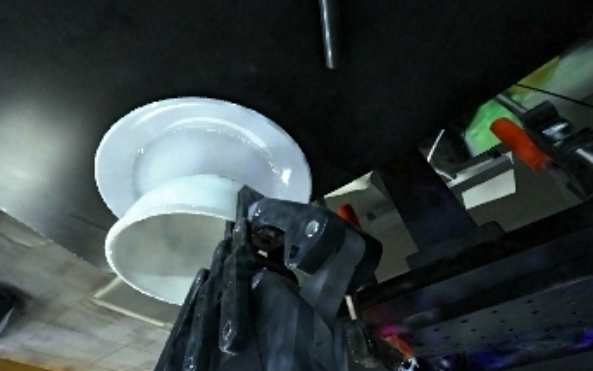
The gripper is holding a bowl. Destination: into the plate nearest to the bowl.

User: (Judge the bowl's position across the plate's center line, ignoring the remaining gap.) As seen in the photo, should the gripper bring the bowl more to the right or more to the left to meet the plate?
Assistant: It should bring it more to the left.
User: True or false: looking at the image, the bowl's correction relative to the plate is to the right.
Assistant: False
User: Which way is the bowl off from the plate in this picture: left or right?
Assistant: right
